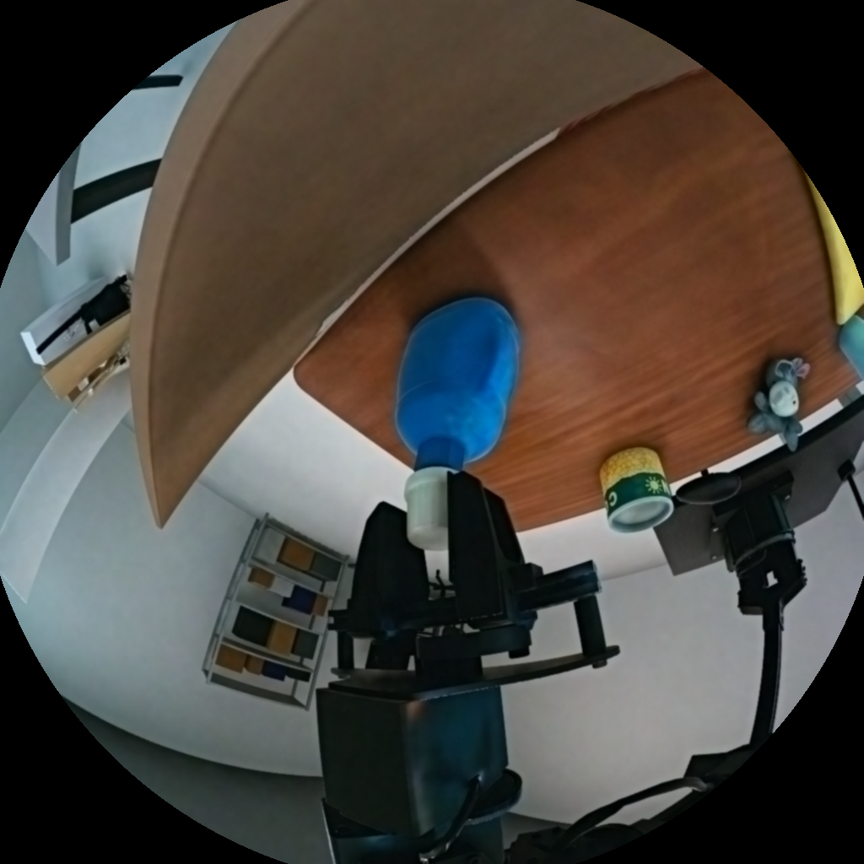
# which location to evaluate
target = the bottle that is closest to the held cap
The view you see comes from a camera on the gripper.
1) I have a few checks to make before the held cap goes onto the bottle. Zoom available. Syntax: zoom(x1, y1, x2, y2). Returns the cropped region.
zoom(370, 440, 520, 590)
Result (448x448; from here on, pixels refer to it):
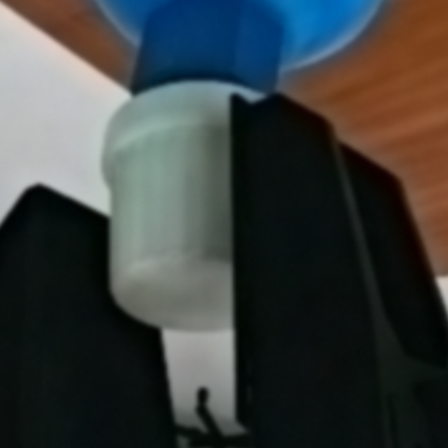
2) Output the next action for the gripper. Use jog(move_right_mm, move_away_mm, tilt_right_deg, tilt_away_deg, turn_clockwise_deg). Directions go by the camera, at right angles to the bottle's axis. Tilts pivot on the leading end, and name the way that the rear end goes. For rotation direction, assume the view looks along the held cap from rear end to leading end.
jog(-0.6, -0.2, -7, 6, 0)
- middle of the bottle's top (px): (202, 112)
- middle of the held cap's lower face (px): (202, 140)
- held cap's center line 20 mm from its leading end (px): (198, 272)
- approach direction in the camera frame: [0.16, -0.74, 0.65]
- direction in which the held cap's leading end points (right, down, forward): [0.03, -0.68, 0.73]
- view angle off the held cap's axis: 53°
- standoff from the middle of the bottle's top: 0.0043 m
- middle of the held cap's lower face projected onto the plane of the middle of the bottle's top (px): (206, 113)
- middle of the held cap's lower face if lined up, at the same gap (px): (197, 138)
